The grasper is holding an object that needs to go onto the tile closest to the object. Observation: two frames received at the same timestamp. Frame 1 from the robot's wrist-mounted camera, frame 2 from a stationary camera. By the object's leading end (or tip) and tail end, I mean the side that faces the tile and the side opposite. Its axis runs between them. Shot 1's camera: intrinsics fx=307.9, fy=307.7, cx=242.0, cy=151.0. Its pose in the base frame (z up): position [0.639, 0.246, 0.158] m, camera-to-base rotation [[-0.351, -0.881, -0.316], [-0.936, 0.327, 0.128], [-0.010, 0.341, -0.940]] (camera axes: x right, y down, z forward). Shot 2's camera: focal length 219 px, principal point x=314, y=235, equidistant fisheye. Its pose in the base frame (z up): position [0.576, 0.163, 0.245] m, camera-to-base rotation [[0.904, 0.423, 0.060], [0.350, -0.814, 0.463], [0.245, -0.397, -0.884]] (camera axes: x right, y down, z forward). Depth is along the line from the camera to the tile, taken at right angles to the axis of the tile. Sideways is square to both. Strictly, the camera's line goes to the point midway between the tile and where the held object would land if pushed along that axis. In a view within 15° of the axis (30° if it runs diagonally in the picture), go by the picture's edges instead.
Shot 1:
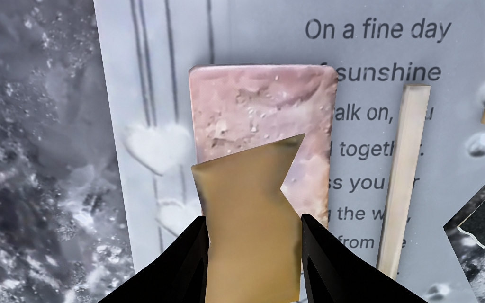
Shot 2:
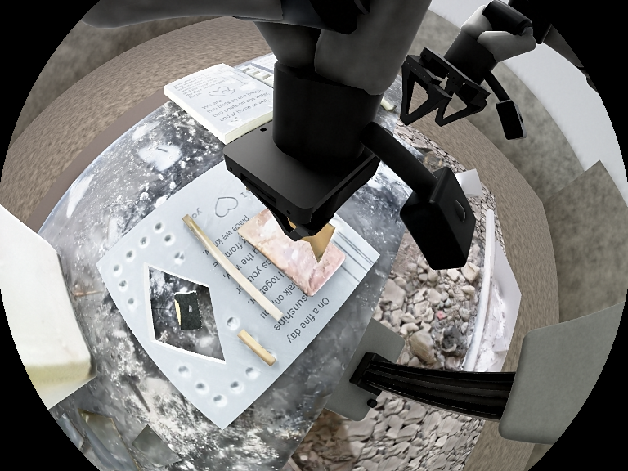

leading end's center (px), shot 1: x=244, y=227
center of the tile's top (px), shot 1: x=266, y=182
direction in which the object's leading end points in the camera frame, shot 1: [0.02, -0.19, 0.98]
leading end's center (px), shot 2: x=306, y=222
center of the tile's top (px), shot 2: x=292, y=243
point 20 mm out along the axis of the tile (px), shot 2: x=295, y=236
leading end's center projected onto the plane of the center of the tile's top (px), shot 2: x=299, y=238
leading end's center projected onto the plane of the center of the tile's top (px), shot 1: x=244, y=181
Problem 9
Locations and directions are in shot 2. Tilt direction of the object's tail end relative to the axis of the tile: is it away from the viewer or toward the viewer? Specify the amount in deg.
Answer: 3° toward
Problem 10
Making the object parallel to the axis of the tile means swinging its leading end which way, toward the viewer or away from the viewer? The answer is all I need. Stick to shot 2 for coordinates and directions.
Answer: toward
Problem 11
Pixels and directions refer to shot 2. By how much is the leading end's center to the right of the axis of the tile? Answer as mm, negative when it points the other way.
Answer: 3.8
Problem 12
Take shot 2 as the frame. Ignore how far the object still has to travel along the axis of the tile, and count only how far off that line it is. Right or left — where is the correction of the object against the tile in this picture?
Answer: Left
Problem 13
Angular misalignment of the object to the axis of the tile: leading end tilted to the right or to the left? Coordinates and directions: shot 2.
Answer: left
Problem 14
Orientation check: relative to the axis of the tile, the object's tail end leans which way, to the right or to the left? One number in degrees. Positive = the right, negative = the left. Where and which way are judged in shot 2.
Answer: 9
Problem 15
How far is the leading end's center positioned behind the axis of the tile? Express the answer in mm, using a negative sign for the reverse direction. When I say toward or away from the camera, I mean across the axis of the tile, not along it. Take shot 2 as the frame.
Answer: 9.7
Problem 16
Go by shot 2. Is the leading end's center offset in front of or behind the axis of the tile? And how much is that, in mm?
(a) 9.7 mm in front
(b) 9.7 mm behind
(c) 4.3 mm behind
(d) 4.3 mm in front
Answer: b
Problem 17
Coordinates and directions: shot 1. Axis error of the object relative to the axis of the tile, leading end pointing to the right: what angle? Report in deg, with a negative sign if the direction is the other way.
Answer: 0
